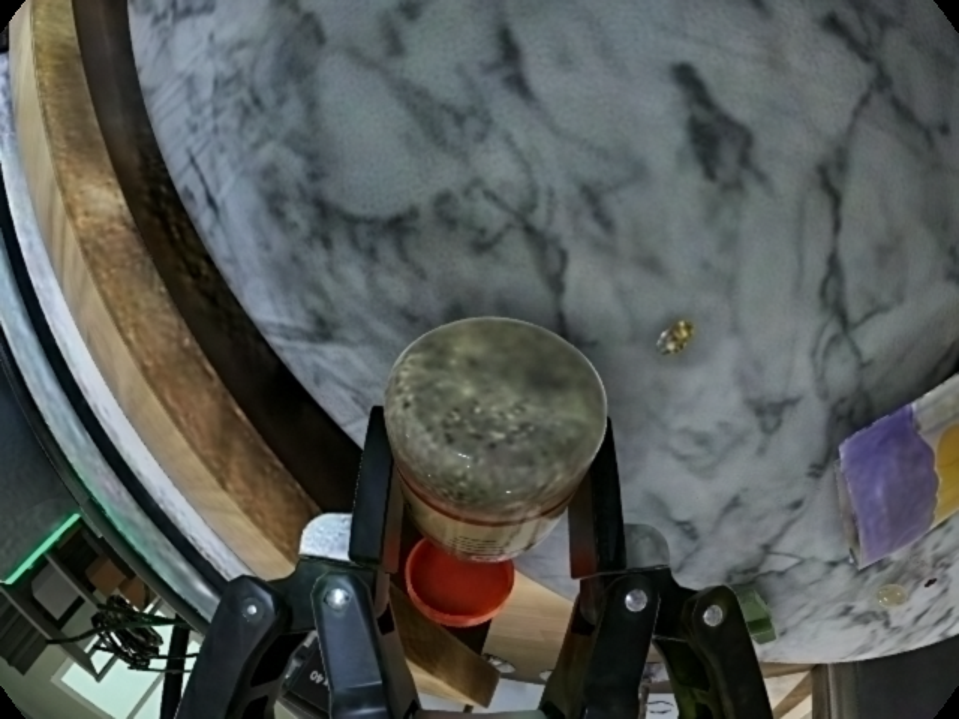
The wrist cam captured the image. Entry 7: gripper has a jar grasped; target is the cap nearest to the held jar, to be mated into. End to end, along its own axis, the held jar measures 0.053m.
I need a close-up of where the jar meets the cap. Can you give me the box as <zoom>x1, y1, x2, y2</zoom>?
<zoom>300, 219, 800, 719</zoom>
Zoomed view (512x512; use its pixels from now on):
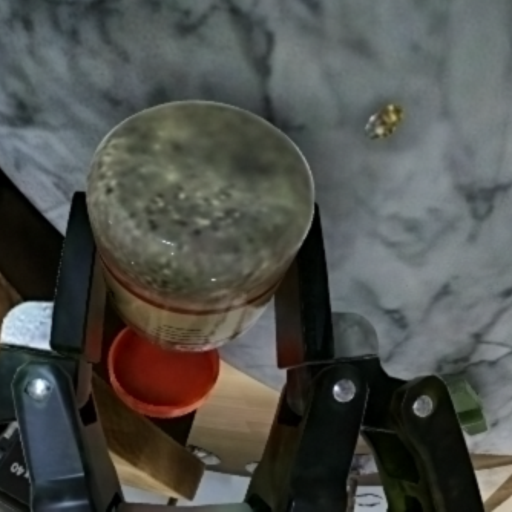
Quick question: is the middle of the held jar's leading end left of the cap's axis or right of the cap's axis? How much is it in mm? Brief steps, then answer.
Leading end at (186, 288), cap at (164, 360)
Gap along the axis ≈ 50.8 mm
Pushed straight in, it lands at (177, 365)
Its miss has a component of 13.9 px right
Scale that way ≈ 2.62 px/mm
Offset = 13.9 / 2.62 = 5.3 mm
=> right, 5.3 mm
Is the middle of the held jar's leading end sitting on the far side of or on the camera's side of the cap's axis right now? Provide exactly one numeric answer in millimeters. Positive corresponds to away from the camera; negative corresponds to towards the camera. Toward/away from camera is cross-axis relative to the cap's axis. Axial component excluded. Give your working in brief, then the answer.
Leading end at (186, 288), cap at (164, 360)
Gap along the axis ≈ 50.8 mm
Pushed straight in, it lands at (177, 365)
Its miss has a component of 4.7 px towards the camera
Scale that way ≈ 2.23 px/mm
Offset = 4.7 / 2.23 = 2.1 mm
=> -2.1
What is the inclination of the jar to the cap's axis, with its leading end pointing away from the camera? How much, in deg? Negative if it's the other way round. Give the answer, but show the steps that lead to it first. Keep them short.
Leading end at (186, 288)
50 mm back along its center line: (203, 174)
If it were straight, that would be at (202, 141)
The difference has a component of 28.6 px towards the camera
At about 2.79 px/mm, that's 28.6 / 2.79 = 10.3 mm
Its rear end leans asin(10.3 / 50) = 12° that way, so its leading end points away from the camera
=> 12
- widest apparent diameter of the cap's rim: 105 px
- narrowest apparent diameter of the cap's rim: 88 px
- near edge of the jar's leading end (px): (181, 353)
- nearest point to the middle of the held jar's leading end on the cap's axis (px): (168, 281)
